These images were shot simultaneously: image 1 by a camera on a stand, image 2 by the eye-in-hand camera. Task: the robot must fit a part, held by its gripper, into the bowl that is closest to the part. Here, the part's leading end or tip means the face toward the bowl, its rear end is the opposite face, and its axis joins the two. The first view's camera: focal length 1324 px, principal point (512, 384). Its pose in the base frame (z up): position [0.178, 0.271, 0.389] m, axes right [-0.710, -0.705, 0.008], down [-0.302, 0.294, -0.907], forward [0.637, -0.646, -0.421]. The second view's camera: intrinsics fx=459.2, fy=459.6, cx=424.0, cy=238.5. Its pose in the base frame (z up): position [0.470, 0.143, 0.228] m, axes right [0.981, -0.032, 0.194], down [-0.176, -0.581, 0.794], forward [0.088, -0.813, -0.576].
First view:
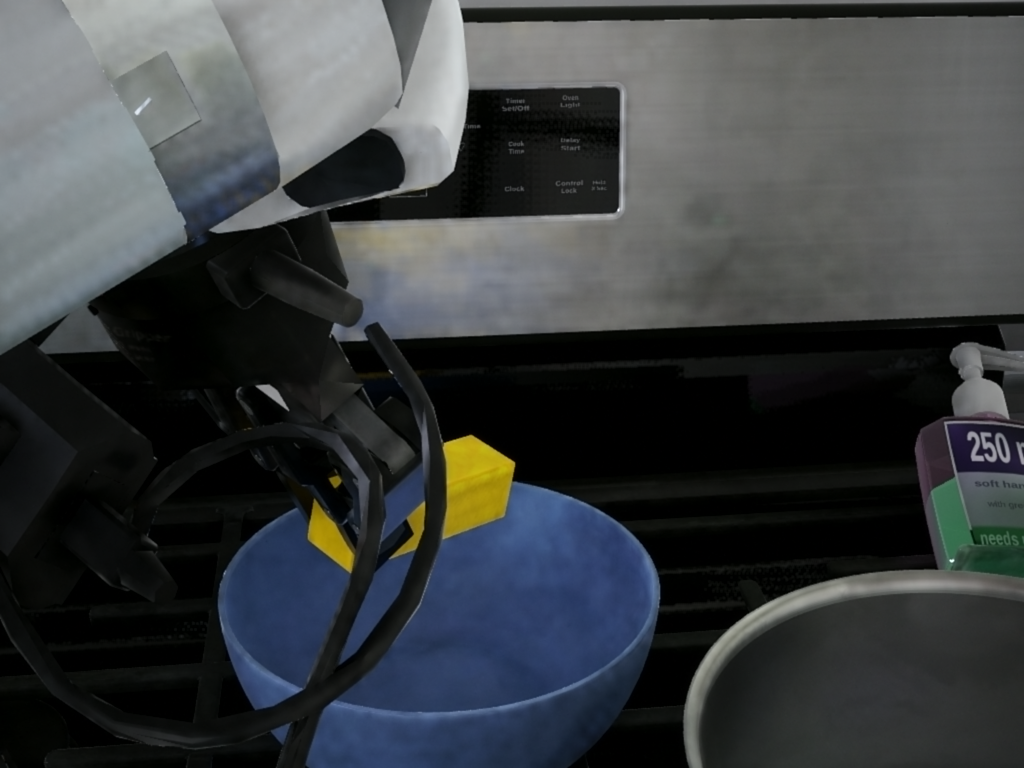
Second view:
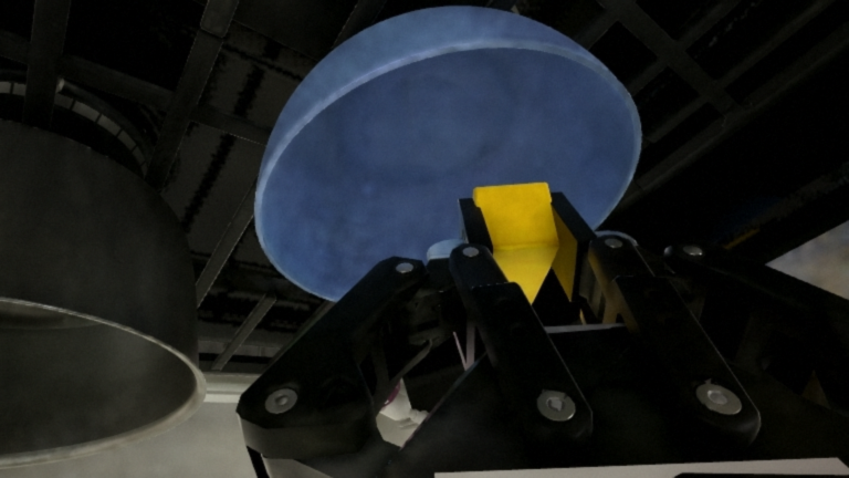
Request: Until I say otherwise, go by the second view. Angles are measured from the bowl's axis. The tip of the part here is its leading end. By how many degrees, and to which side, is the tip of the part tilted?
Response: 9° to the right
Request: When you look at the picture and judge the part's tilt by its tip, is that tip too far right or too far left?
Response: The tip is too far right.
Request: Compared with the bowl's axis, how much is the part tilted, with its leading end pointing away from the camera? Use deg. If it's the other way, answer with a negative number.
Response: -5
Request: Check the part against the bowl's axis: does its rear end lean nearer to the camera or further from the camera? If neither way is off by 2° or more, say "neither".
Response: Further
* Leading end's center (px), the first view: (409, 528)
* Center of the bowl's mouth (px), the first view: (440, 580)
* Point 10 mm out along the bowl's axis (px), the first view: (440, 558)
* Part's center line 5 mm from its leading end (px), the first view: (411, 517)
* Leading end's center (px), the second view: (497, 238)
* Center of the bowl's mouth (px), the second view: (453, 215)
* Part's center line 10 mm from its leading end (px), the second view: (500, 259)
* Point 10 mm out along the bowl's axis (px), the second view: (459, 232)
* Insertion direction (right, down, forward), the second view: [-0.19, -0.79, 0.58]
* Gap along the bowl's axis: 18 mm
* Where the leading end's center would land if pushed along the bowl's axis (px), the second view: (485, 206)
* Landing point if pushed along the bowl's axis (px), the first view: (410, 568)
